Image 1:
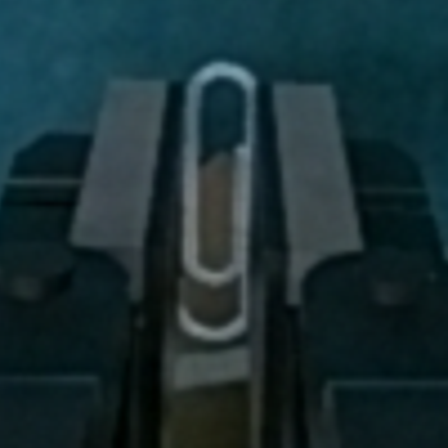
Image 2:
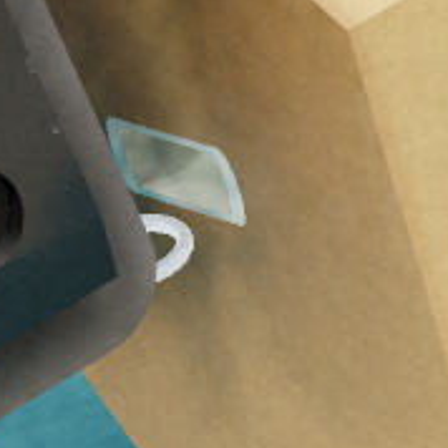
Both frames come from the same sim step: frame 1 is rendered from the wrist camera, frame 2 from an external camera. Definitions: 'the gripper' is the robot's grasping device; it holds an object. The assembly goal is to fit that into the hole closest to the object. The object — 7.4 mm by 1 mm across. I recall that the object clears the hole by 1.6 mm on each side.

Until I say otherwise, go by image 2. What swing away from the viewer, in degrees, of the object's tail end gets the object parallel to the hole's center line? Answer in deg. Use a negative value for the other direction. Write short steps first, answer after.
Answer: Leading end at (186, 226)
10 mm back along its center line: (38, 299)
If it were straight, that would be at (52, 304)
The difference has a component of 12.7 px away from the viewer
At about 7.33 px/mm, that's 12.7 / 7.33 = 1.7 mm
Its tail end leans asin(1.7 / 10) = 10° that way, so its leading end points toward the viewer
So: -10
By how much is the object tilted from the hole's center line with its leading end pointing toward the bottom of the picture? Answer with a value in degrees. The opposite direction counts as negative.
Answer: 4
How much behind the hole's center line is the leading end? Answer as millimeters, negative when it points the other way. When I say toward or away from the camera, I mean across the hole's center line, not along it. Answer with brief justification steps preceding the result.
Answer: Image 2: leading end at (186, 226), hole at (175, 170)
Image 1: leading end at (211, 339), hole at (219, 366)
Let g be the gap along the axis, d the offset away from image 2's camera, and s the offset downward in image 2
s ≈ 3.2 mm
In image 2 it looks 1.1 mm out along the axis: 0.89 g + 0.45 d = 1.1
In image 1 it looks -0.2 mm across the axis (right is positive): 0.94 d - 0.33 s = -0.2
Solving: g = 0.8 mm, d = 0.9 mm
So: 0.9
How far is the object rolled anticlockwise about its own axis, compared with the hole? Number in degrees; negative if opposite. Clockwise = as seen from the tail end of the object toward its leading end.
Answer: -6
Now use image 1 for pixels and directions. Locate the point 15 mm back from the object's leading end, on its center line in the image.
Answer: (215, 196)
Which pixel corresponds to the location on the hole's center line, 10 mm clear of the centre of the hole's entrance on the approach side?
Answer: (201, 273)
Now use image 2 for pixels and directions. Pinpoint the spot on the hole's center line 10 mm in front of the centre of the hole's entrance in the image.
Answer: (41, 247)
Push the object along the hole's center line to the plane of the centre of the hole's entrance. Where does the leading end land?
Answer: (196, 220)
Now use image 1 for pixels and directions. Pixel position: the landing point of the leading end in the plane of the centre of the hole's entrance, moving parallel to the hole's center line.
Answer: (213, 346)
